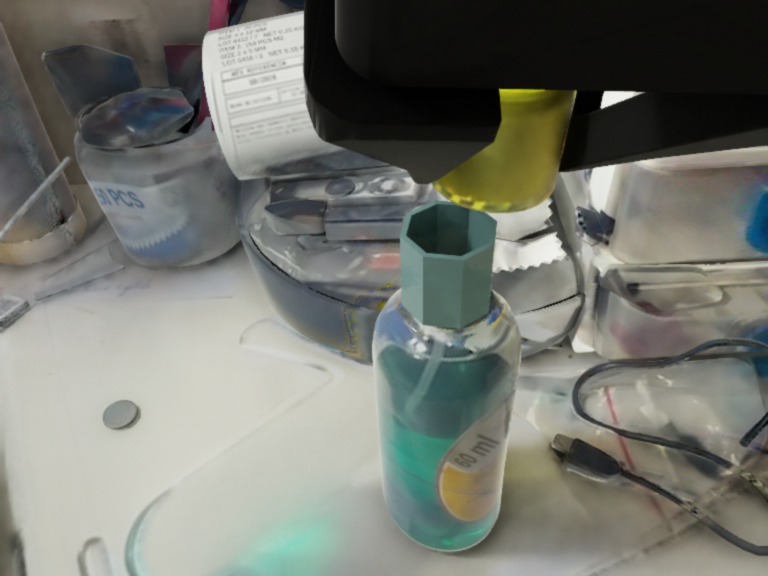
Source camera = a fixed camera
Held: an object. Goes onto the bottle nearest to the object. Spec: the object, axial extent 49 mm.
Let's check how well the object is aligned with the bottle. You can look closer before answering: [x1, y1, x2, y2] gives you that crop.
[330, 0, 630, 300]
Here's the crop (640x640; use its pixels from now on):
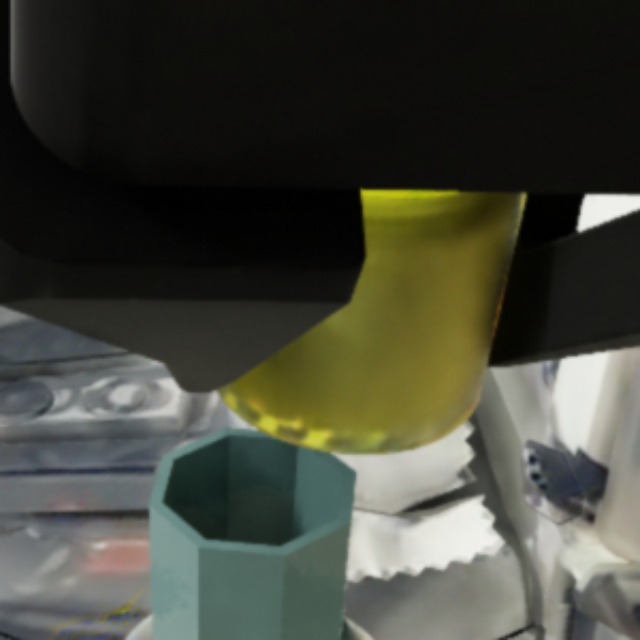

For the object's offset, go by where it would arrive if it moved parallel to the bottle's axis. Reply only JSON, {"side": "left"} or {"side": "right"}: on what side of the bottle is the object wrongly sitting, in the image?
{"side": "right"}

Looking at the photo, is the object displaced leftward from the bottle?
No

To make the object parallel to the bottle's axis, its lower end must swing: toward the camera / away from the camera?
Away

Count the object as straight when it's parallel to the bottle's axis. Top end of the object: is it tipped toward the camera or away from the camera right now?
away

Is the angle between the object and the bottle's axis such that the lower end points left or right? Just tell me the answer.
Left

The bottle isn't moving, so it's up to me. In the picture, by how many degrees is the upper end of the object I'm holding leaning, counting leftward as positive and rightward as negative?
-4°
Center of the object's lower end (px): [340, 380]
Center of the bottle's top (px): [254, 487]
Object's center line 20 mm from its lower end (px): [368, 200]
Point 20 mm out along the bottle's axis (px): [259, 331]
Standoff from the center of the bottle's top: 14 mm
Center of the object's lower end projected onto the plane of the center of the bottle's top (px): [331, 486]
